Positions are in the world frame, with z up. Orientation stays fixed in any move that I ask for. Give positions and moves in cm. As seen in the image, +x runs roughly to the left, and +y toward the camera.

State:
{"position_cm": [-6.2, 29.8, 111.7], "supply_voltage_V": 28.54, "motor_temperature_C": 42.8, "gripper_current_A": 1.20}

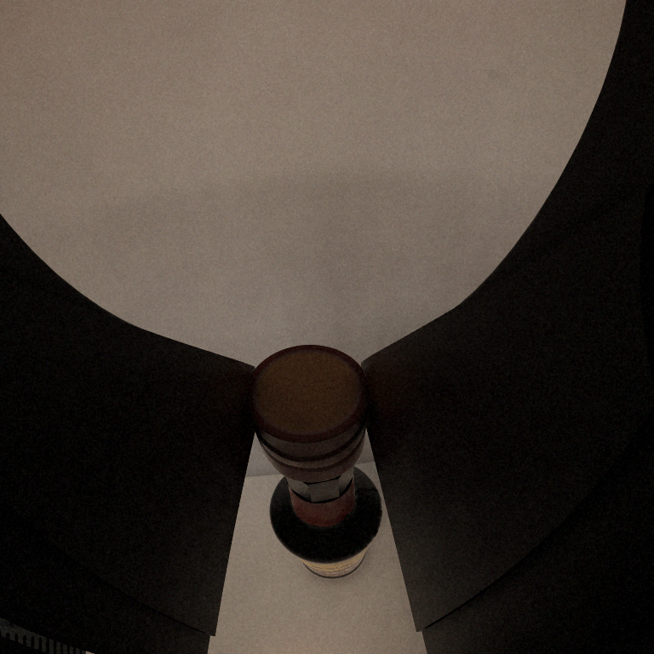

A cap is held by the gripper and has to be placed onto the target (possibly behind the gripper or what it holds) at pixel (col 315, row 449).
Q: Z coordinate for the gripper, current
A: 111.7 cm
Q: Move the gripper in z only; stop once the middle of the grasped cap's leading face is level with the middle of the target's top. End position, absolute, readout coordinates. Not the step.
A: [-6.2, 29.8, 110.3]
